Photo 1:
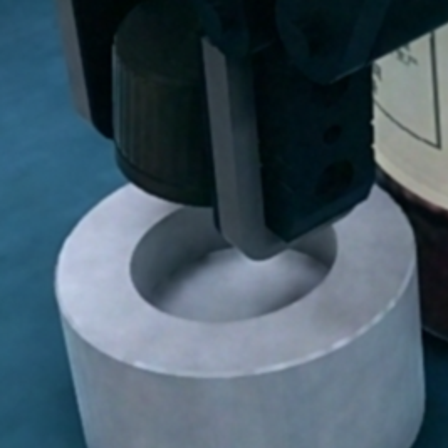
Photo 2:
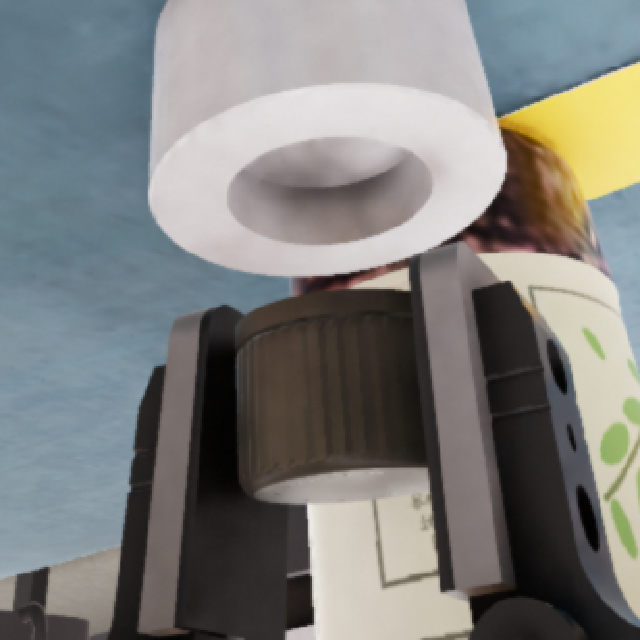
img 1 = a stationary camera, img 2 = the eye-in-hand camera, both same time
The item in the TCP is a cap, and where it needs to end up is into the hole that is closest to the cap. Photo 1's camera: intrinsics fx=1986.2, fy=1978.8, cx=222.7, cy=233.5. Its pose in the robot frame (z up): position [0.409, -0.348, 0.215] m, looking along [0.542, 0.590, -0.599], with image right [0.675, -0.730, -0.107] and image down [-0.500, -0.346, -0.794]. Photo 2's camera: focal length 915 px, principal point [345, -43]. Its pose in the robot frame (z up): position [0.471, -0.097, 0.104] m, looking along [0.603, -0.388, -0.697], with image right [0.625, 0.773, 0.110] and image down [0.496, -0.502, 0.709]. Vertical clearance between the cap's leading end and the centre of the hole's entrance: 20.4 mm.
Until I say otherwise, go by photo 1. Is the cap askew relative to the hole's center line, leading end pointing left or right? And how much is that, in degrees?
left, 7 degrees
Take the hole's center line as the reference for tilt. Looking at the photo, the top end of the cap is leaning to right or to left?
right
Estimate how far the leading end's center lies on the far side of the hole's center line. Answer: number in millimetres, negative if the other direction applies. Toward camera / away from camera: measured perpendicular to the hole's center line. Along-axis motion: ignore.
-0.2
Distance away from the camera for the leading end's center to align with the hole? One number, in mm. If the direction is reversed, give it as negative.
0.2
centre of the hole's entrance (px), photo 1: [233, 254]
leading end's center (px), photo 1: [216, 146]
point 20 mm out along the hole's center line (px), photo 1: [219, 147]
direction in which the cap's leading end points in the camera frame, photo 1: [-0.02, 0.79, 0.61]
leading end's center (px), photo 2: [344, 324]
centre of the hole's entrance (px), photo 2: [331, 194]
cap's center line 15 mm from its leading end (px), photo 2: [354, 444]
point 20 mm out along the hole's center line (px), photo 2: [345, 322]
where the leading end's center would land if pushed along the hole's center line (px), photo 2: [330, 193]
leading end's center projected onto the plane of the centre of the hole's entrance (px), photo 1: [231, 255]
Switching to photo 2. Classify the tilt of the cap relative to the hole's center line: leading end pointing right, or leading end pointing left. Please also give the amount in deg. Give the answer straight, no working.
right, 2 degrees
